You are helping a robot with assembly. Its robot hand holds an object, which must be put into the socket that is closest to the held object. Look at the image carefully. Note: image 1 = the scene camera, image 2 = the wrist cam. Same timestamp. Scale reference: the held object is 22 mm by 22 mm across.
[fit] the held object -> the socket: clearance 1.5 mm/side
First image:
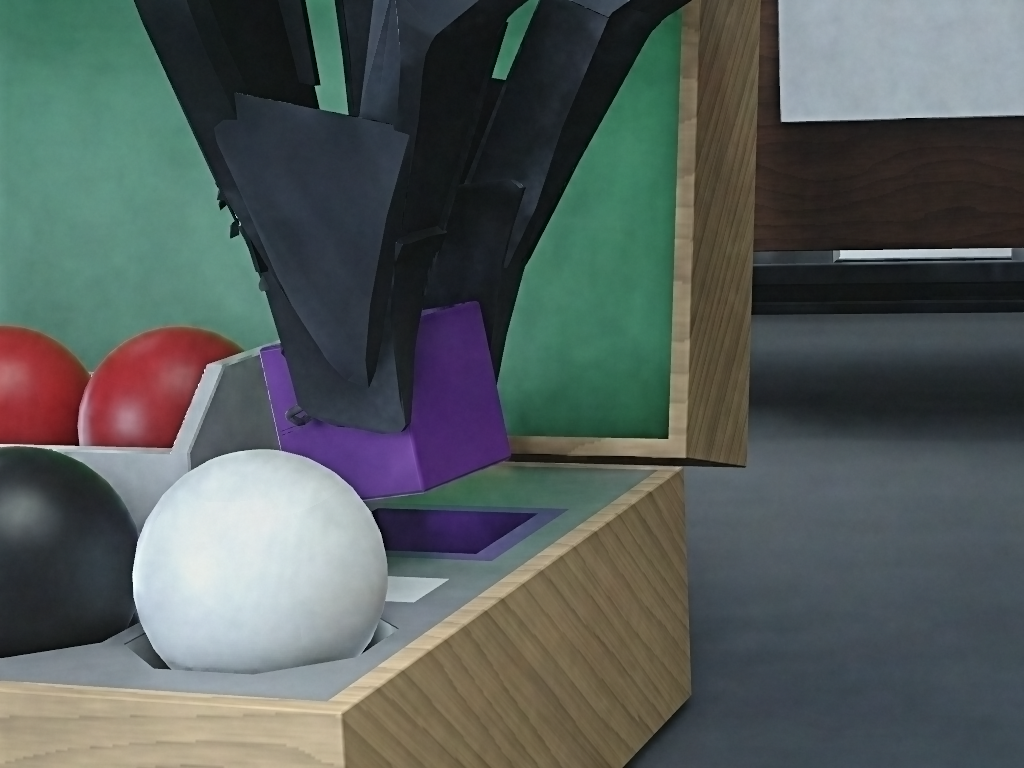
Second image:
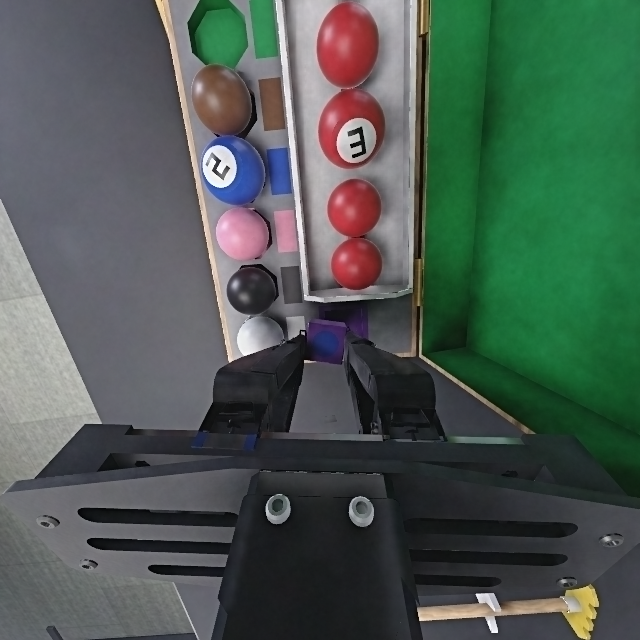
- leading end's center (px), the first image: (403, 484)
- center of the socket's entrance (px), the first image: (424, 530)
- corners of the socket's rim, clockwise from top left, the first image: (304, 547), (380, 507), (539, 513), (473, 554)
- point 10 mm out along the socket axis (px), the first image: (421, 460)
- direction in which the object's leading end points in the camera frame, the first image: [0.20, 0.98, 0.08]
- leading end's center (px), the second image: (325, 337)
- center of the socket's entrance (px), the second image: (343, 327)
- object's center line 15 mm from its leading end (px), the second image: (325, 341)
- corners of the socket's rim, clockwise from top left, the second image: (323, 310), (362, 308), (363, 344), (326, 346)
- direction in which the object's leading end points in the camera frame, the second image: [0.03, -0.11, 0.99]
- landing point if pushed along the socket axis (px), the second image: (325, 332)
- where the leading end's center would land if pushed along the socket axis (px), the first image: (407, 550)

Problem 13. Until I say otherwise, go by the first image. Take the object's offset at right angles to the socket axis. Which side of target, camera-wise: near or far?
Near.

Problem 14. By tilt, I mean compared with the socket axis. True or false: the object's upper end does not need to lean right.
false

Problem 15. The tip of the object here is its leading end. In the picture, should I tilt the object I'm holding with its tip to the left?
Yes

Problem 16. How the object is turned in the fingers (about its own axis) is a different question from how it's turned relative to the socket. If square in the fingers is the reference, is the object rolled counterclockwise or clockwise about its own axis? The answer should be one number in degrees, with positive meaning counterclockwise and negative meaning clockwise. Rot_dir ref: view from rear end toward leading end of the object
-7

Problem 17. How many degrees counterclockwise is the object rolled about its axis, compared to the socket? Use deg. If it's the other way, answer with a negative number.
-11

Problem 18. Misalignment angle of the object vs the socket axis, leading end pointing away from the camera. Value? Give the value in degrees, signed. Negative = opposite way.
-5
